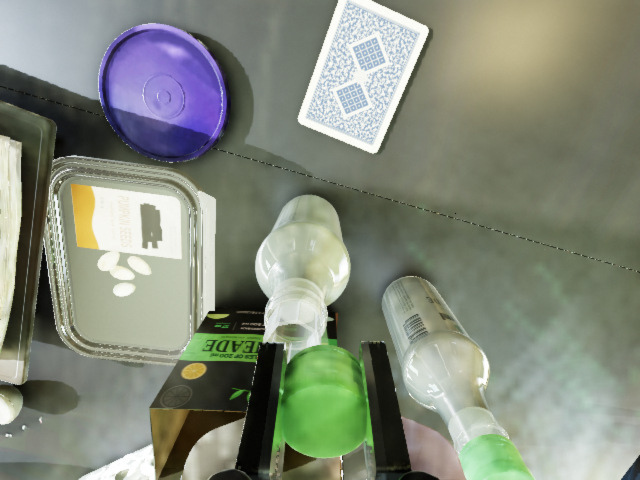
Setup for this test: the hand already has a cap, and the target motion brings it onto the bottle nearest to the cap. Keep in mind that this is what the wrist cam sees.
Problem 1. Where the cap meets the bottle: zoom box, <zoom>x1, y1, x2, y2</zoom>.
<zoom>240, 300, 420, 480</zoom>
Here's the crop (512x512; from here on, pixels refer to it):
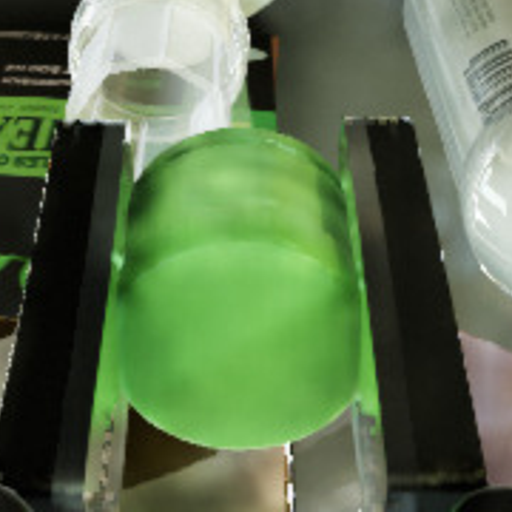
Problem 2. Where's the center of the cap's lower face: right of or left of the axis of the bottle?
right
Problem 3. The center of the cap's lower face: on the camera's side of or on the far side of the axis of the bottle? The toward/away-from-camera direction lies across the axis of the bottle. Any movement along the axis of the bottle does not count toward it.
far side
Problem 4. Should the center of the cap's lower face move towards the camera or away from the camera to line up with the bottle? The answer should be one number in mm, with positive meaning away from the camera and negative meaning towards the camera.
-2.5
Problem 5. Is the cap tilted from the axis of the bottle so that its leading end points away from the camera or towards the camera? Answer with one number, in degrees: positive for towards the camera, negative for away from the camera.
0
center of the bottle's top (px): (148, 127)
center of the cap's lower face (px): (239, 222)
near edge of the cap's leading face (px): (247, 124)
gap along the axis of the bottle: 12.7 mm
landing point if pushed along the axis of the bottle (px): (238, 150)
